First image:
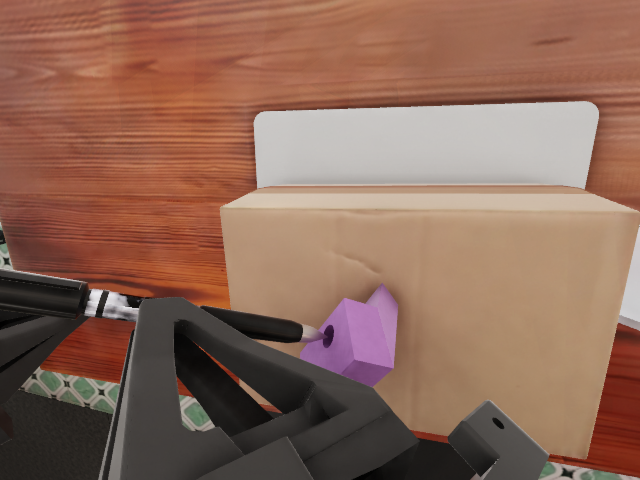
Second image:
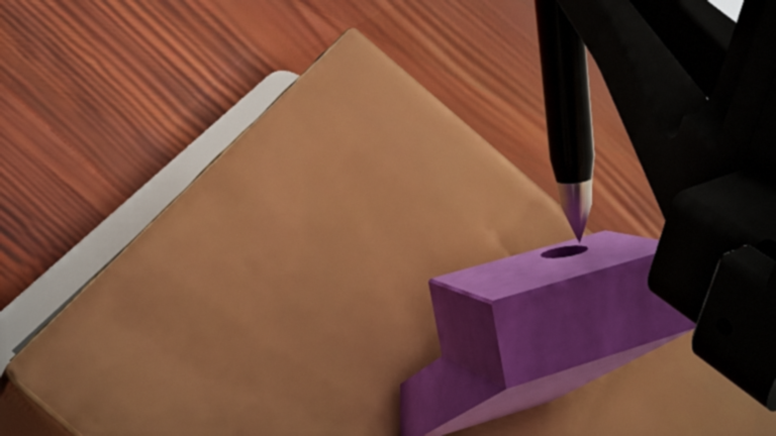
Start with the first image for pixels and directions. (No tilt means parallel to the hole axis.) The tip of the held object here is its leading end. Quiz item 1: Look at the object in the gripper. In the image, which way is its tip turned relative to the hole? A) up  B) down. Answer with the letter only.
A

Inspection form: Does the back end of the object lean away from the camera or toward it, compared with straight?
The back end leans 4° toward the camera.

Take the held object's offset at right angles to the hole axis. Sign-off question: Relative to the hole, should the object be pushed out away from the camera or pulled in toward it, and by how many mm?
Out away from the camera, 3.8 mm

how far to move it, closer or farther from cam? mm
farther, 3.8 mm
